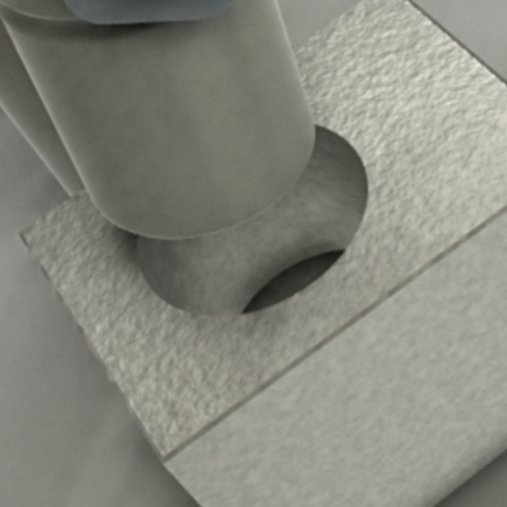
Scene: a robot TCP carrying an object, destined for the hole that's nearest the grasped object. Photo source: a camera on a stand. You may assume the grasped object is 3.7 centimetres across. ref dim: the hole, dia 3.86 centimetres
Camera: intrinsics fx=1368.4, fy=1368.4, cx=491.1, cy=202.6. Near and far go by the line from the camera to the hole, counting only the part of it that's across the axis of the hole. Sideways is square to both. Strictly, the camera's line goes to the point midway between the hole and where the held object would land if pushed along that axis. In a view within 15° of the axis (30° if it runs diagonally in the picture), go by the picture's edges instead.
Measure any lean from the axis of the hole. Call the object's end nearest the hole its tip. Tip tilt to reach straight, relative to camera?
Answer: 2° away from the camera.
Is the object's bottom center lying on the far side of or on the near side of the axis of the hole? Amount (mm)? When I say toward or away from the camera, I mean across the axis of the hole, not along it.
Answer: 11.2 mm to the far side
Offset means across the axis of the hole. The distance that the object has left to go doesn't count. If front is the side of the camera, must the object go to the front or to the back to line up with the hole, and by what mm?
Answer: To the front, 11.2 mm.
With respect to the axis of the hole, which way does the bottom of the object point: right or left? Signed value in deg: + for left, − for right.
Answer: 8
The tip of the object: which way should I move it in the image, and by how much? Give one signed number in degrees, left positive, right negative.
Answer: -8°
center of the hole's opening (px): [251, 213]
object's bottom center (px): [205, 162]
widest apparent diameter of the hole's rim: 247 px
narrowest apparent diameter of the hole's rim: 173 px
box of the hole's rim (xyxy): [137, 121, 367, 316]
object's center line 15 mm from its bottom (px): [177, 91]
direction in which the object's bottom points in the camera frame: [0.14, 0.70, 0.70]
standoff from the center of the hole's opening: 4.1 mm
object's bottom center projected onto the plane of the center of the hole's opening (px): [215, 178]
